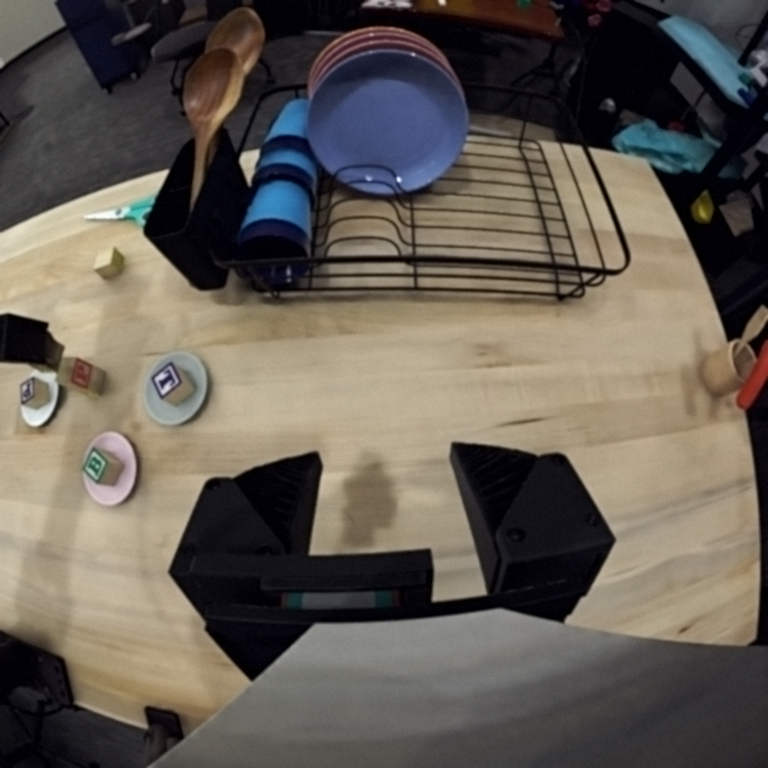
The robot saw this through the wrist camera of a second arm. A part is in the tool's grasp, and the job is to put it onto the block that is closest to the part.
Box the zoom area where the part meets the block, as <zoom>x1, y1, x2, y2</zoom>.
<zoom>0, 320, 100, 420</zoom>
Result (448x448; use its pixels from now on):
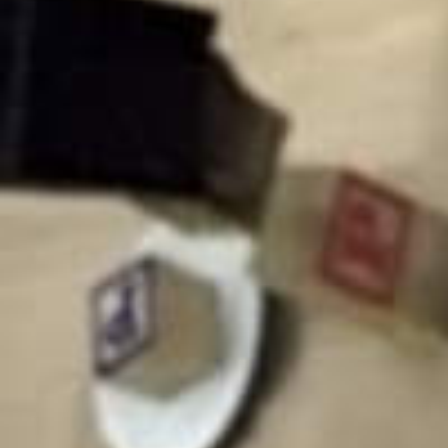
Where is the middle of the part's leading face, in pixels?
(240, 179)
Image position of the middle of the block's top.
(293, 220)
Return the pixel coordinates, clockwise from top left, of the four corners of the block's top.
(269, 164), (344, 164), (318, 278), (244, 275)
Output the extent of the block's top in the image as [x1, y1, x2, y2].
[244, 164, 344, 278]
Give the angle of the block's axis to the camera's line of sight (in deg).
49.8
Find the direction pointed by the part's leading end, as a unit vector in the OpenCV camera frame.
[0.04, 0.35, 0.94]
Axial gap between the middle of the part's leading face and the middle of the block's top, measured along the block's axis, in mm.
19 mm
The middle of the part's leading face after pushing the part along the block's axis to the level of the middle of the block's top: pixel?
(290, 205)
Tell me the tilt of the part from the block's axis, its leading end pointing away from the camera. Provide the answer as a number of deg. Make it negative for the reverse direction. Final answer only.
-3.1
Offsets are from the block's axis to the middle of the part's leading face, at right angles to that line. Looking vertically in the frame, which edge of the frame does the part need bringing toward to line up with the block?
The bottom edge
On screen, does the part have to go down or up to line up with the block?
Down
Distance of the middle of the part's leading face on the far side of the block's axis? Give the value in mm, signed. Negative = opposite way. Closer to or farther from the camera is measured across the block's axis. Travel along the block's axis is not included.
3
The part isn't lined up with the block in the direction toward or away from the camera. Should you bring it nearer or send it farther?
Nearer
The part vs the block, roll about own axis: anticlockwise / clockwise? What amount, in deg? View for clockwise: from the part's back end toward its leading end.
0.3° clockwise
